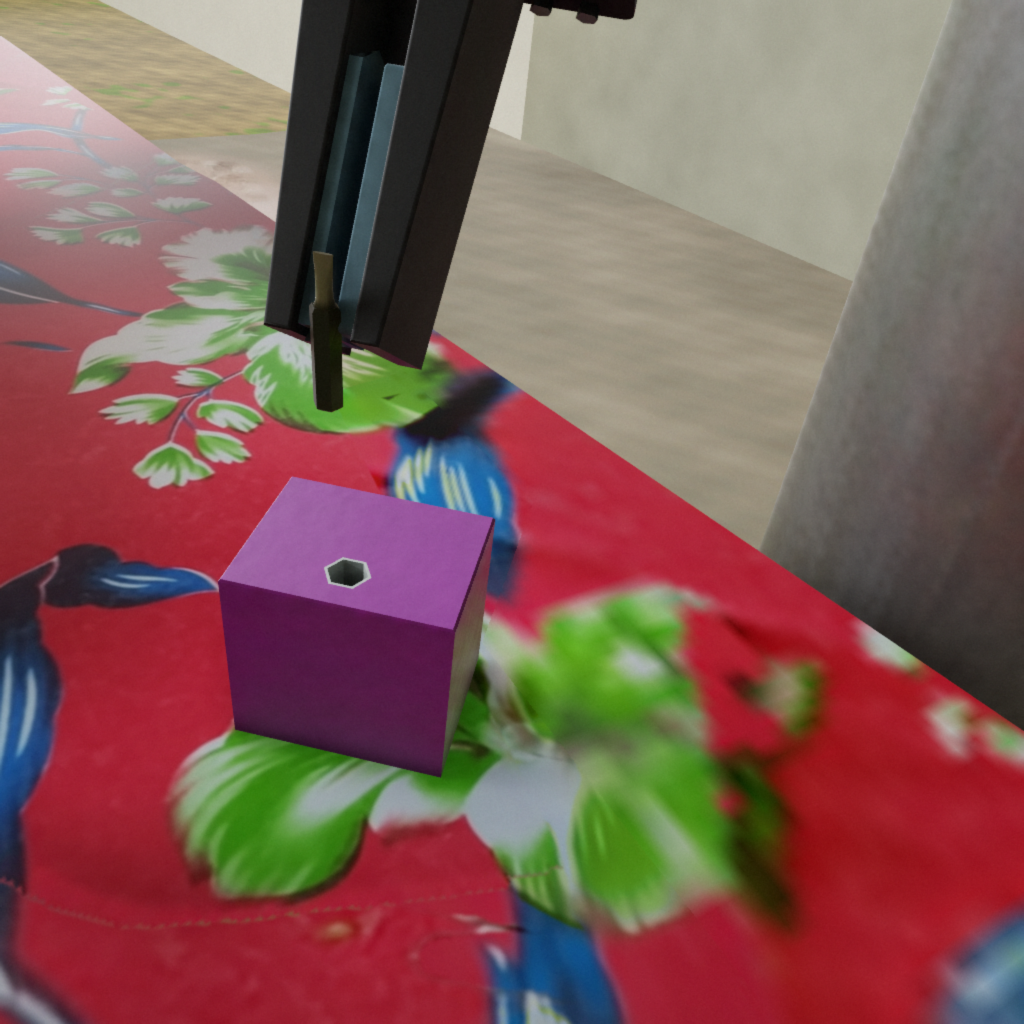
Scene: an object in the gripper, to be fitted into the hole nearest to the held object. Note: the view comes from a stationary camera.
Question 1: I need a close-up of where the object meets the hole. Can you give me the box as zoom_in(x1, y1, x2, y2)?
zoom_in(0, 210, 590, 800)
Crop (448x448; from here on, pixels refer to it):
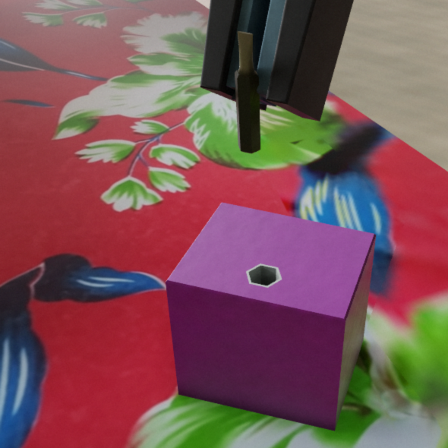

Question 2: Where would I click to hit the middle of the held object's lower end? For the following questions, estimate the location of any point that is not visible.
(249, 148)

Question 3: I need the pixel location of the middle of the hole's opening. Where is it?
(263, 275)

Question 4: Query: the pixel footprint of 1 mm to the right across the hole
4.4

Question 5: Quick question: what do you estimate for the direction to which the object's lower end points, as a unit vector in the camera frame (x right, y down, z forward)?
[-0.10, 0.75, 0.65]

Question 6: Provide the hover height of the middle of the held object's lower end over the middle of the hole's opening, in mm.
34 mm

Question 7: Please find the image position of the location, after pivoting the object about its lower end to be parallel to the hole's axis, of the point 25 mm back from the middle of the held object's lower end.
(247, 28)

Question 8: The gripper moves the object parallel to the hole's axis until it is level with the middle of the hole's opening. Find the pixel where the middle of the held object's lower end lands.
(251, 275)

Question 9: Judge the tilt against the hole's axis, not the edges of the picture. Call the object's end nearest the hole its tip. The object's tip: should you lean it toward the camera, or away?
toward

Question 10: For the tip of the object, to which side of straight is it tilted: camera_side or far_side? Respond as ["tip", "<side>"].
["tip", "far_side"]

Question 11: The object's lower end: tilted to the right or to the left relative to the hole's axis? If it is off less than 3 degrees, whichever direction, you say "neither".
neither

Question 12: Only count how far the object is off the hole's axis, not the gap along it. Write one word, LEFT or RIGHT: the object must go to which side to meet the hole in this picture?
RIGHT

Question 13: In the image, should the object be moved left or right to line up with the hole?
Right
